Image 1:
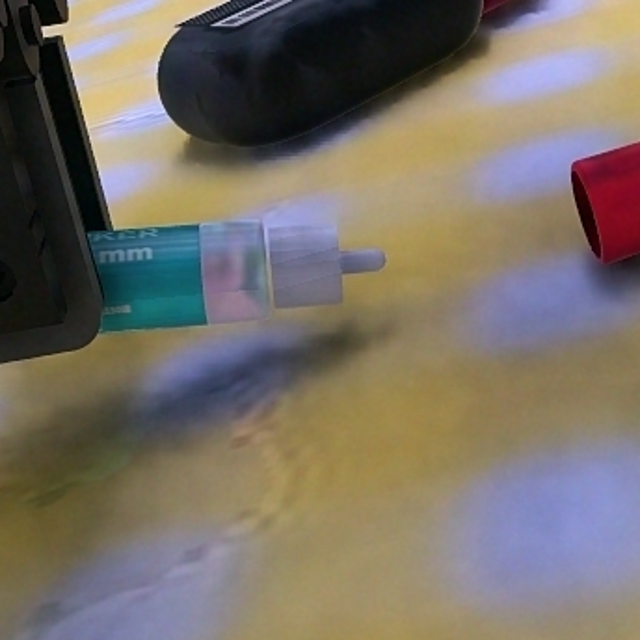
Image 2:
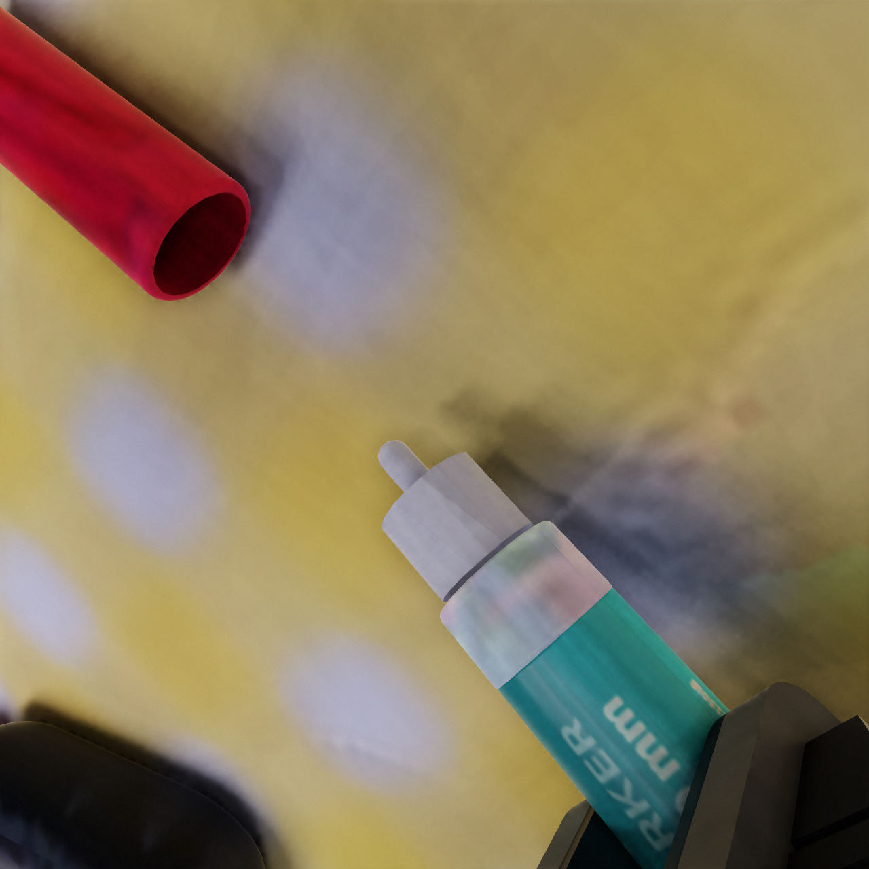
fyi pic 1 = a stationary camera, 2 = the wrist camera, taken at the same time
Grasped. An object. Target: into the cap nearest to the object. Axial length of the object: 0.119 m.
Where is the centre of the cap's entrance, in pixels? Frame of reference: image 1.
(586, 214)

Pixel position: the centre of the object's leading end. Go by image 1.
(386, 258)

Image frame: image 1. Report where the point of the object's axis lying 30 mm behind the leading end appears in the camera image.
(186, 275)

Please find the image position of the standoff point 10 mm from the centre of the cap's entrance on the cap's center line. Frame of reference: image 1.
(523, 234)

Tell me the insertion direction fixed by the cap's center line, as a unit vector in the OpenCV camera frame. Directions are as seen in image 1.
[0.95, -0.31, 0.02]

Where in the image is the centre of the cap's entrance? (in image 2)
(201, 245)

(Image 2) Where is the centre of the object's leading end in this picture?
(384, 444)

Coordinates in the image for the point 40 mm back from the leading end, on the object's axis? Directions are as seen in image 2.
(647, 743)

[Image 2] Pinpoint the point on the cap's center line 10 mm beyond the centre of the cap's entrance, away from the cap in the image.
(266, 298)

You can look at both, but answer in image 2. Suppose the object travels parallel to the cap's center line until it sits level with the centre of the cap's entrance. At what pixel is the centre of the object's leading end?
(182, 280)

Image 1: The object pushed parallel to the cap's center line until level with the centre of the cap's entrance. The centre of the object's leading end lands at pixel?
(577, 196)

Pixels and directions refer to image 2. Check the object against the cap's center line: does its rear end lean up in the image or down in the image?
Down

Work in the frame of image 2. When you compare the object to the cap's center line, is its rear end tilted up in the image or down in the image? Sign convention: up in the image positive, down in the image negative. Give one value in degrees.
-8.6

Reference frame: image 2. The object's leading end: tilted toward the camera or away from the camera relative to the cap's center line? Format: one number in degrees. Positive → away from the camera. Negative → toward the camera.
11.1

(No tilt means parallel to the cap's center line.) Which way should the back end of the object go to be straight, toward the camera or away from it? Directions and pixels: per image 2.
Away from the camera, by 11.1°.

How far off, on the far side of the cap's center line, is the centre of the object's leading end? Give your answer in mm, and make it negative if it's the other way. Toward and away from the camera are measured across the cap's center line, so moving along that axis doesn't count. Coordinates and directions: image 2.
2

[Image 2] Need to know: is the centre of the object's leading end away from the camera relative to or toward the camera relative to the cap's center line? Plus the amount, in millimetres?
Away, 2 mm
